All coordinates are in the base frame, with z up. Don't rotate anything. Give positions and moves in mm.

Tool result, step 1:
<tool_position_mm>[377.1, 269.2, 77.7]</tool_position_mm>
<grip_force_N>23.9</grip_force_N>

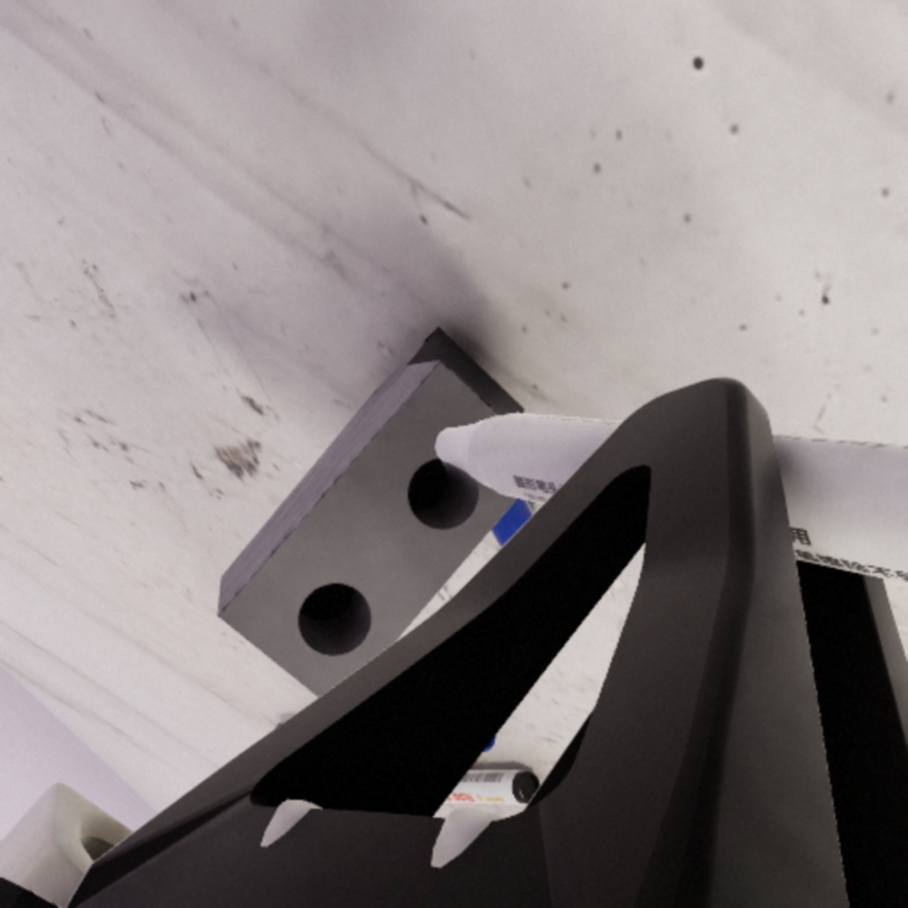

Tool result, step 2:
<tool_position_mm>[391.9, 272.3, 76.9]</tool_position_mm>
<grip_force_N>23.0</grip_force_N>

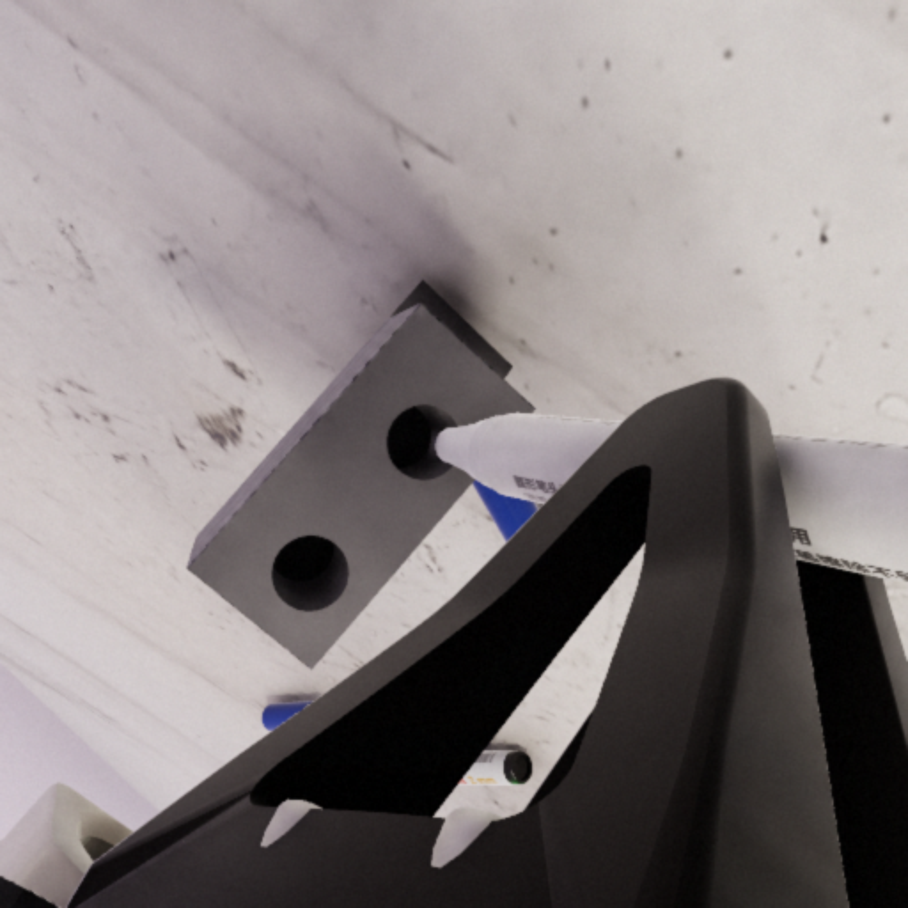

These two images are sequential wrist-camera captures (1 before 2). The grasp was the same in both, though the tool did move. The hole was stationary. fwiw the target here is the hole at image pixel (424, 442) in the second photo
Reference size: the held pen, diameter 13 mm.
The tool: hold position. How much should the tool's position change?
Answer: [0.0, 0.0, 0.0]
